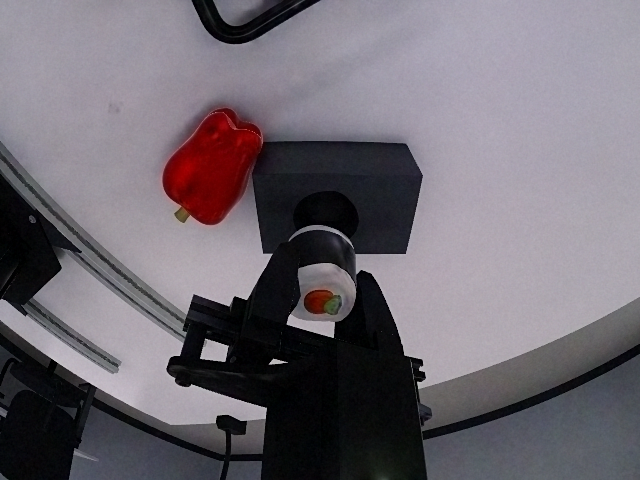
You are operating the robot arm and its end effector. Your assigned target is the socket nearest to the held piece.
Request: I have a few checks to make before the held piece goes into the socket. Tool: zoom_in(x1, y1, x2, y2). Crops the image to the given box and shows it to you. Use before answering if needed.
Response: zoom_in(200, 150, 420, 370)
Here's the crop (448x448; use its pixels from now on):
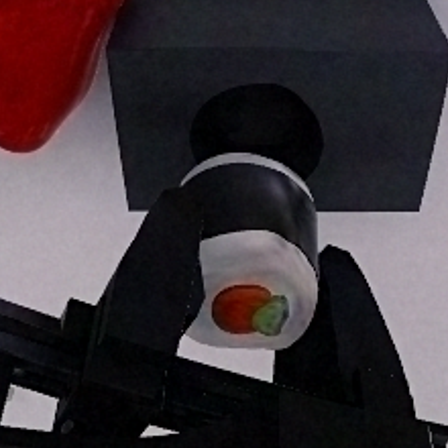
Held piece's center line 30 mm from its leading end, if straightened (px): [245, 301]
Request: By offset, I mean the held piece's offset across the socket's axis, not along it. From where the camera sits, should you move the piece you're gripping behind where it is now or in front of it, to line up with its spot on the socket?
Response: Behind
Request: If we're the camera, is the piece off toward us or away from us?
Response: toward us
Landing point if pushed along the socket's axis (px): [245, 137]
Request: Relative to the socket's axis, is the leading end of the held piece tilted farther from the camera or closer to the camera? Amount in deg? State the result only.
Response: 0 degrees
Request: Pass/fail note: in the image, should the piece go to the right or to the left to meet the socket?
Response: To the right
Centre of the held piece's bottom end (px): [245, 204]
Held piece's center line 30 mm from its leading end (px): [244, 301]
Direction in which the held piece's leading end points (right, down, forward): [0.01, -0.65, 0.76]
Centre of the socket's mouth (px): [258, 142]
